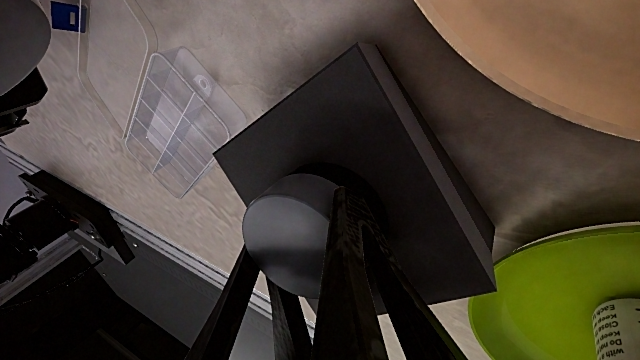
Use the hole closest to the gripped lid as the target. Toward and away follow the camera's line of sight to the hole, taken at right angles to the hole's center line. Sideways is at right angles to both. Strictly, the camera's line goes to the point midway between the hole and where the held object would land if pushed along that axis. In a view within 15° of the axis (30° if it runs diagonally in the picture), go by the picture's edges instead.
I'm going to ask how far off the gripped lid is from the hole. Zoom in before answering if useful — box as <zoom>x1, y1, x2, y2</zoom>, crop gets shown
<zoom>160, 70, 420, 330</zoom>
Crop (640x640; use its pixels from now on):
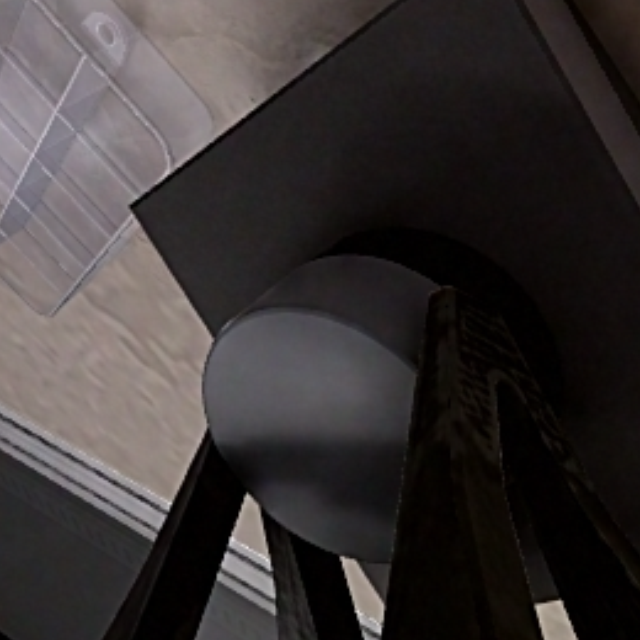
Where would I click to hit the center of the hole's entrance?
(412, 370)
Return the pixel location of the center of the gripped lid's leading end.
(377, 382)
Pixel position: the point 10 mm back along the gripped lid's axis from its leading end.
(351, 415)
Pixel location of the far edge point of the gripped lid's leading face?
(317, 453)
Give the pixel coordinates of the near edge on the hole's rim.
(501, 268)
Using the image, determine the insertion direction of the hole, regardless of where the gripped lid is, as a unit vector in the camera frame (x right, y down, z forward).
[0.40, -0.34, 0.85]
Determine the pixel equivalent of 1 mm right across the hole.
5.5
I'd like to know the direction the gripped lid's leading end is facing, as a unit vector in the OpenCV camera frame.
[0.42, -0.42, 0.81]
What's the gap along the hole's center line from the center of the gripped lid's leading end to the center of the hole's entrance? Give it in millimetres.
8.2 mm
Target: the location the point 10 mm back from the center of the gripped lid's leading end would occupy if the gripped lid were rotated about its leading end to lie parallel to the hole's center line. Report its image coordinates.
(352, 411)
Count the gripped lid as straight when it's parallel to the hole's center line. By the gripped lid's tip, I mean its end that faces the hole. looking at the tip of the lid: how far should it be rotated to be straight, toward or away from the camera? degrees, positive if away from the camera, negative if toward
+5.0°
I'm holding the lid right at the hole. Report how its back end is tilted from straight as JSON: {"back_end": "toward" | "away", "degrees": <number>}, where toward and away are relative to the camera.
{"back_end": "away", "degrees": 5.0}
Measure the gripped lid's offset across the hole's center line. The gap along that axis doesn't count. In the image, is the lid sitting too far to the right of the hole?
No
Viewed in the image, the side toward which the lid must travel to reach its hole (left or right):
Right
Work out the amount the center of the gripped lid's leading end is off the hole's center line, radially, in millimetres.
3.5
